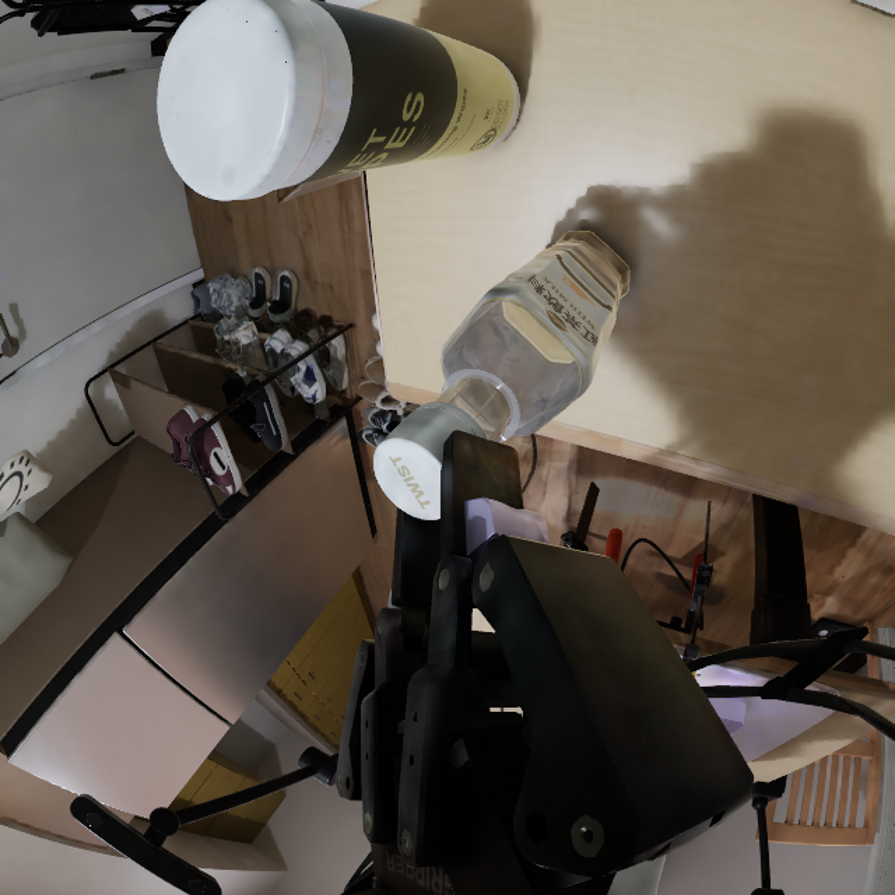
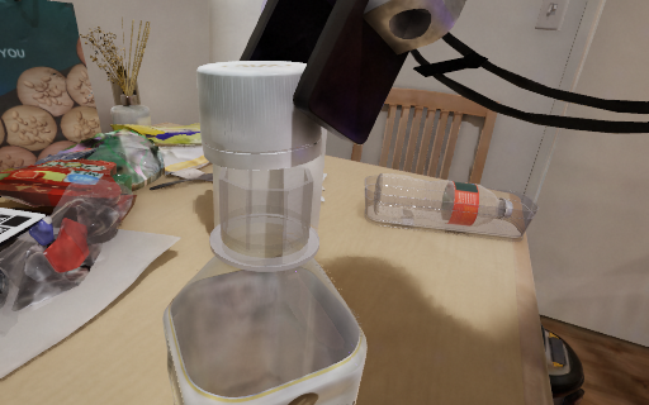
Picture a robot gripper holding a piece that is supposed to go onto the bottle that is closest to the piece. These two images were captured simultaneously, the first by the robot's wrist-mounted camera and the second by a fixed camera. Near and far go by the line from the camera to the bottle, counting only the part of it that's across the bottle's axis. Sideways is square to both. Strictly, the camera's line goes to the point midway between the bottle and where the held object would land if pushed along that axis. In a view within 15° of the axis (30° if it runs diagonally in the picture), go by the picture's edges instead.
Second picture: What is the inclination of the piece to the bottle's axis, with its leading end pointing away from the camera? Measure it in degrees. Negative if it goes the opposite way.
1

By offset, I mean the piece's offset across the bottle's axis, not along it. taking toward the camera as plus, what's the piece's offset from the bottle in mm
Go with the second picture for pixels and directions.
-1.4 mm
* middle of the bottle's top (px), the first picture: (455, 438)
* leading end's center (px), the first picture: (448, 445)
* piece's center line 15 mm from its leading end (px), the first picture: (423, 470)
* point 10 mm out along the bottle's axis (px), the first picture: (441, 455)
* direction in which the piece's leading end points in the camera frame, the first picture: [0.51, -0.50, 0.70]
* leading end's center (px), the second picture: (264, 149)
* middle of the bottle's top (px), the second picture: (267, 173)
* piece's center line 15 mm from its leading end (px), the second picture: (260, 93)
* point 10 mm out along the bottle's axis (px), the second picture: (268, 138)
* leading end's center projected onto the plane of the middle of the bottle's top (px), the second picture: (263, 171)
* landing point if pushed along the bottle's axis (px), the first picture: (456, 435)
